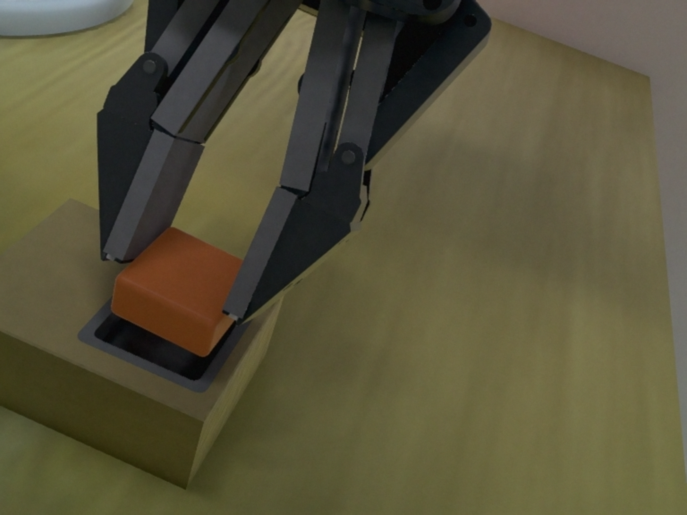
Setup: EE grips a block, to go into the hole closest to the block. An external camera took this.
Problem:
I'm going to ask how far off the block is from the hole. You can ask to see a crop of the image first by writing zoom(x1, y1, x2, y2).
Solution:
zoom(0, 170, 280, 450)
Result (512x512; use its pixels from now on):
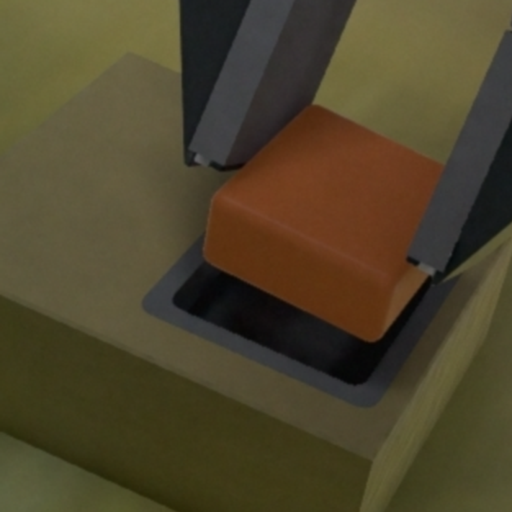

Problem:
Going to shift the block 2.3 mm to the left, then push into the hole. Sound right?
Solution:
No. Twist the block 2.5° anticlockwise, as seen from its back end. Then make that move, and slide it straight in.
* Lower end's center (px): (333, 250)
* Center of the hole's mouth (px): (313, 282)
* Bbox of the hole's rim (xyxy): [165, 187, 445, 389]
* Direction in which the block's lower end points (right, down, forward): [-0.29, 0.75, 0.59]

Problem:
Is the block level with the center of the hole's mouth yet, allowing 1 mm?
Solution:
No
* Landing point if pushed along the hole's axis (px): (327, 283)
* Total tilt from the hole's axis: 1.1°
